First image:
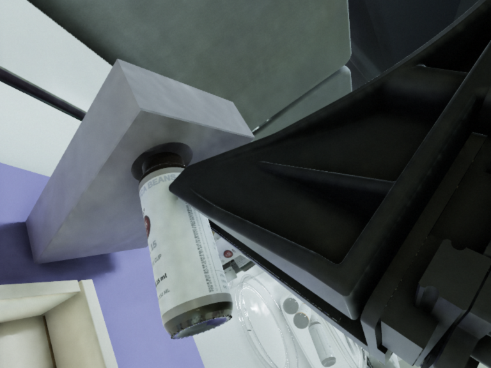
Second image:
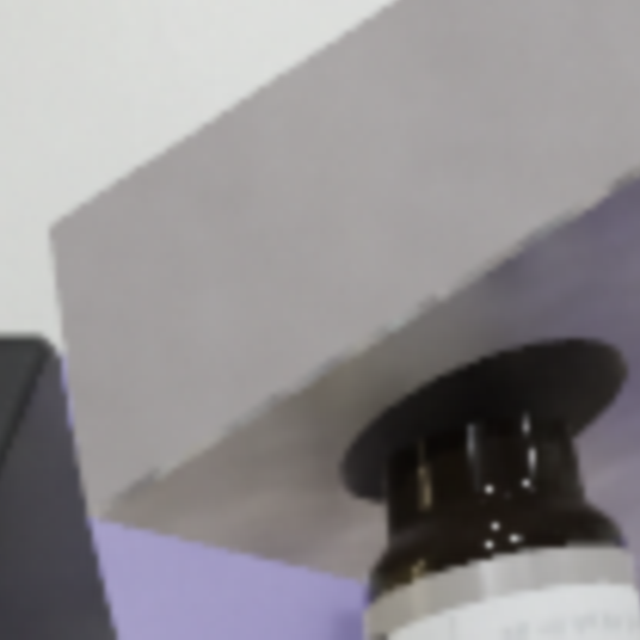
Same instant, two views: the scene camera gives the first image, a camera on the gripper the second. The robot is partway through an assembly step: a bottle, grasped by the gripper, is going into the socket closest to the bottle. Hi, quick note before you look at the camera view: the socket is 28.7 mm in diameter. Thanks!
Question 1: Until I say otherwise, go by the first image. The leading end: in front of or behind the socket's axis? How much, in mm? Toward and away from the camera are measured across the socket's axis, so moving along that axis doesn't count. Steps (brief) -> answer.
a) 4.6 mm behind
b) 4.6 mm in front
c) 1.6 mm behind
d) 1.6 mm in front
The first image: leading end at (163,165), socket at (163,163)
The second image: leading end at (477,451), socket at (486,423)
Let g be the gap along the axis, d the offset away from the first image's camera, and s the offset to the right in the first image
s ≈ -0.4 mm
In the first image it looks 0.9 mm out along the axis: 0.84 g + 0.54 d = 0.9
In the second image it looks -1.6 mm across the axis (right is positive): 0.93 d + 0.36 s = -1.6
Solving: g = 2.1 mm, d = -1.6 mm
=> d
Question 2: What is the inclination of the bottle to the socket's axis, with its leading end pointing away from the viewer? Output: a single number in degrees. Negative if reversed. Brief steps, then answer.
If it were straight, the bottle would be seen about 58° from end-on
It's seen about 52° from end-on
Its rear end leans 58 - 52 = 6° toward the viewer, so its leading end points away from the viewer
=> 6
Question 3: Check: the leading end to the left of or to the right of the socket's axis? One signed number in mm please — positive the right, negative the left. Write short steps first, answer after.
Leading end at (163,165), socket at (163,163)
Gap along the axis ≈ 2.1 mm
Pushed straight in, it lands at (161,162)
Its miss has a component of 0.8 px to the left
Scale that way ≈ 2.26 px/mm
Offset = 0.8 / 2.26 = 0.4 mm
=> -0.4
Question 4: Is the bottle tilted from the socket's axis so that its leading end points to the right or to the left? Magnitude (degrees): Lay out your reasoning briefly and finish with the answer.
Leading end at (163,165)
50 mm back along its center line: (188,270)
If it were straight, that would be at (209,266)
The difference has a component of 19.9 px to the left
At about 2.75 px/mm, that's 19.9 / 2.75 = 7.2 mm
Its rear end leans asin(7.2 / 50) = 8° that way, so its leading end points to the right
=> 8° right
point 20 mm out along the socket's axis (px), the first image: (179,199)
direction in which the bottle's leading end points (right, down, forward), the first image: [-0.32, -0.80, 0.51]
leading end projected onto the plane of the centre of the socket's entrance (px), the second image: (470,429)
